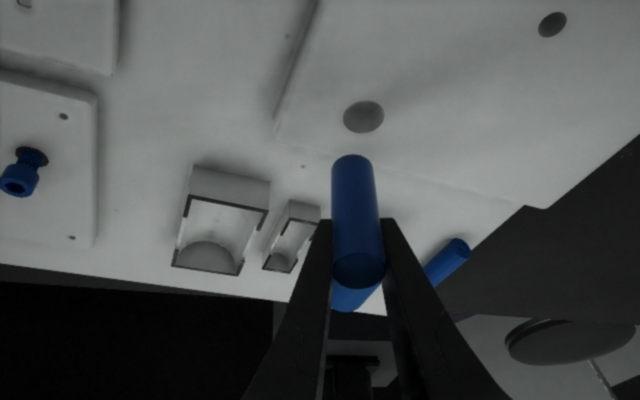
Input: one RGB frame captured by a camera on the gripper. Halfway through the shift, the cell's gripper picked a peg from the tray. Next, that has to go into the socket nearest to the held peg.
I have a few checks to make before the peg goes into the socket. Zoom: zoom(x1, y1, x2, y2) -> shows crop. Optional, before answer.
zoom(210, 30, 500, 320)
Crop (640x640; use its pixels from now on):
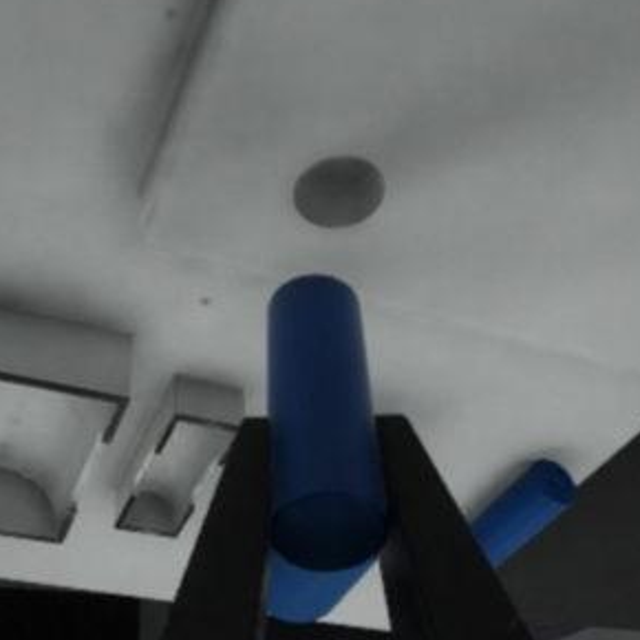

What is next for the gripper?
Swing the peg's back end 11 degrees away from the camera, pivoting on its leading end. Move the peg 0.74 cm right and 0.37 cm toward the camera. Then guide it straight in.
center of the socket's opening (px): (339, 193)
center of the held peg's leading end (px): (313, 311)
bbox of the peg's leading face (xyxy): [267, 272, 360, 347]
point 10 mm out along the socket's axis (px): (345, 230)
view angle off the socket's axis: 40 degrees
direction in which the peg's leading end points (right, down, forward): [0.01, -0.64, 0.77]
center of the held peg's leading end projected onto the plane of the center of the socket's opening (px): (301, 215)
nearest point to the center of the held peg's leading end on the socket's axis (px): (354, 290)
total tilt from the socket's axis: 11 degrees
